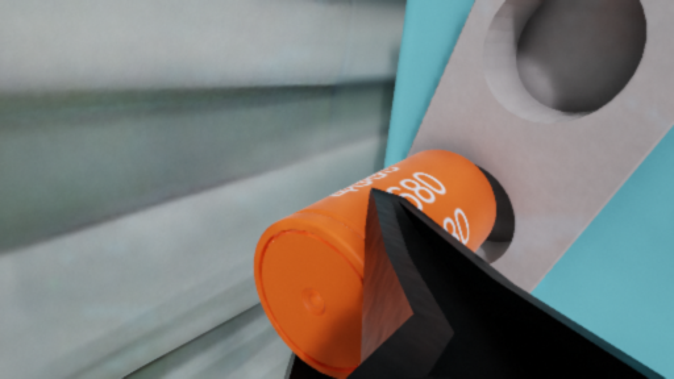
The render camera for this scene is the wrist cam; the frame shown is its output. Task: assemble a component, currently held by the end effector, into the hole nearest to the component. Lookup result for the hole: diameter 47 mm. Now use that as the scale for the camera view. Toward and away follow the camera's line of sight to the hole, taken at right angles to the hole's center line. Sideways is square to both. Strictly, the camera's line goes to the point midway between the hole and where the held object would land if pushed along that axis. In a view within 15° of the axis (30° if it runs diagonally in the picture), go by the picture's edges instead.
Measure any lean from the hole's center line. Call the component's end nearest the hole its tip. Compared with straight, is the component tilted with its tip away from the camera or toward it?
It's tilted with its tip away from the camera.
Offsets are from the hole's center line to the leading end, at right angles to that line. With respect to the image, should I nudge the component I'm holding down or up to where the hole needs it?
down
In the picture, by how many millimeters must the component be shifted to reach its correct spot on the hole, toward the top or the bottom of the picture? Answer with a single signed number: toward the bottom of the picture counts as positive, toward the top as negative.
+7.9 mm
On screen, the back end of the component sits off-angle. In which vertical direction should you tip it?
Up
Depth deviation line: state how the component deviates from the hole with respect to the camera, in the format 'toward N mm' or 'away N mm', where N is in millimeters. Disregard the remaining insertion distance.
away 1.7 mm
